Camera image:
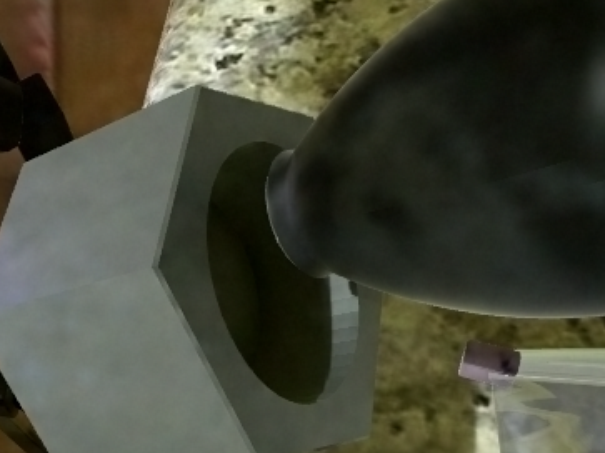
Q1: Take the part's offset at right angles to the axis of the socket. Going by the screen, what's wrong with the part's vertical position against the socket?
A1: It's high
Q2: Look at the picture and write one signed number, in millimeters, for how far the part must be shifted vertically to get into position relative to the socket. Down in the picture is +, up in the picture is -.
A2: +9.2 mm
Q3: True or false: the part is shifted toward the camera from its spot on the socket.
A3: False
